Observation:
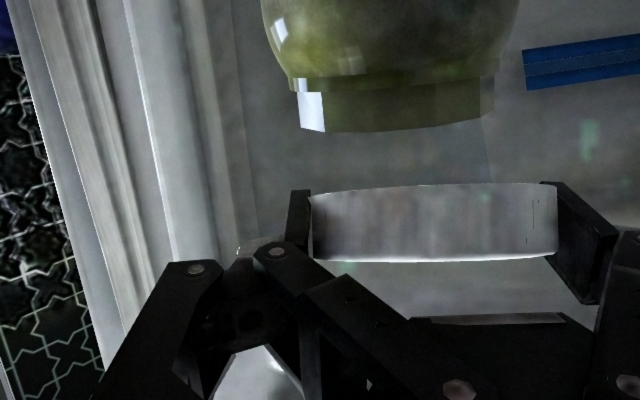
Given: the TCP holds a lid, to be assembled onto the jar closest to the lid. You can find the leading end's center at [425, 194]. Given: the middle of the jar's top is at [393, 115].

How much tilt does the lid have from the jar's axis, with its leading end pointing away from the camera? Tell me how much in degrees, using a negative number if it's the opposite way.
22

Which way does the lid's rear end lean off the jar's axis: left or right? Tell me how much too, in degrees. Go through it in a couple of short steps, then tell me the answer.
Leading end at [425, 194]
10 mm back along its center line: [426, 225]
If it were straight, that would be at [426, 223]
The difference has a component of 0.2 px left
At about 3.2 px/mm, that's 0.2 / 3.2 = 0.1 mm
Its rear end leans asin(0.1 / 10) = 1° that way, so its leading end points right
Final answer: 1° left
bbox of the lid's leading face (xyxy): [307, 182, 556, 201]
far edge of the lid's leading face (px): [422, 200]
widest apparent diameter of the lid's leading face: 249 px
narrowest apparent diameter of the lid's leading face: 16 px
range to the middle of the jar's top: 18.3 cm
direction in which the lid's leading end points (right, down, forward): [-0.03, -1.00, 0.06]
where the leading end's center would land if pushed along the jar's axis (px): [422, 127]
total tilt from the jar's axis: 22°
